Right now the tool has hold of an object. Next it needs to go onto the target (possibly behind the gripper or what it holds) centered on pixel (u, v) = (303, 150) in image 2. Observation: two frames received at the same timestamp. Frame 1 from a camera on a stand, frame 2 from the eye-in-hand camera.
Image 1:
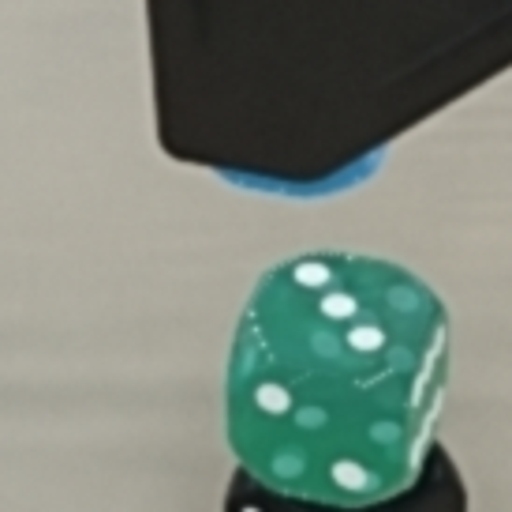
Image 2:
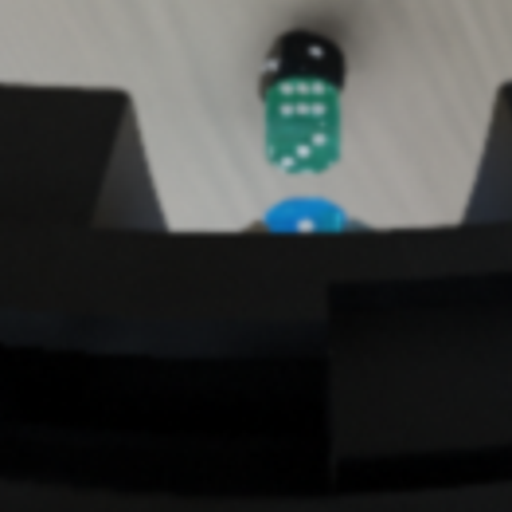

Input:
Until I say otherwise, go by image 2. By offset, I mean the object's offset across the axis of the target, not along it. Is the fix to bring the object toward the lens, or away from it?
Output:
Toward the lens, 3.4 mm.
